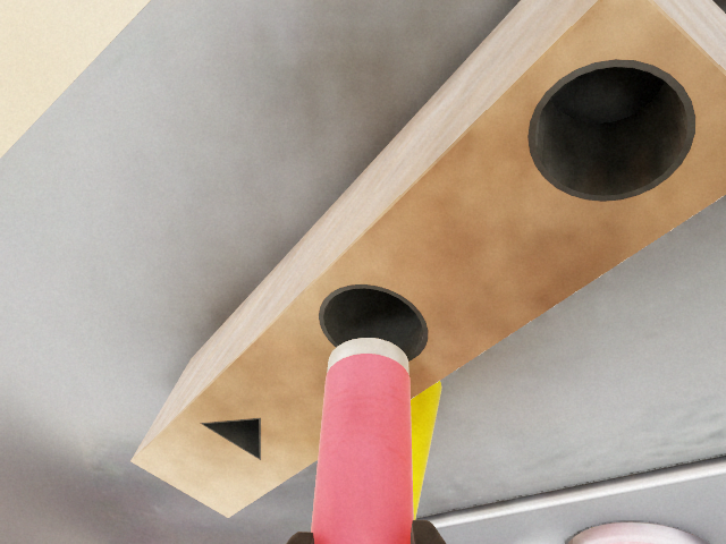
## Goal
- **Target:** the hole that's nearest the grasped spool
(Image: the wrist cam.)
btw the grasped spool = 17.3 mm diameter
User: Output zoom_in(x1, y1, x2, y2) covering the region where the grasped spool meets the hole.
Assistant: zoom_in(200, 154, 590, 544)
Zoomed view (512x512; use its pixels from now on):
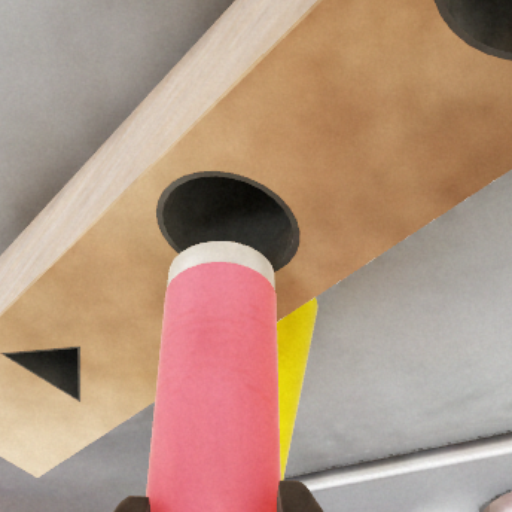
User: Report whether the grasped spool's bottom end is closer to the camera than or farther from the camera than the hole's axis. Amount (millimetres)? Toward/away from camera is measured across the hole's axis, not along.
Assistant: Farther, 6 mm
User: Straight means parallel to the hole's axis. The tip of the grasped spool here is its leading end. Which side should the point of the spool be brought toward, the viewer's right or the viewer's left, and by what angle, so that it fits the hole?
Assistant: The viewer's right, 11.9°
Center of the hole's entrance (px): (226,227)
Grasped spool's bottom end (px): (221,274)
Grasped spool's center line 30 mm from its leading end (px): (215,444)
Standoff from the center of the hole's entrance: 5 mm
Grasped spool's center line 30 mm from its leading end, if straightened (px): (169,437)
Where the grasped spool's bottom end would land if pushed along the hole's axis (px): (228,254)
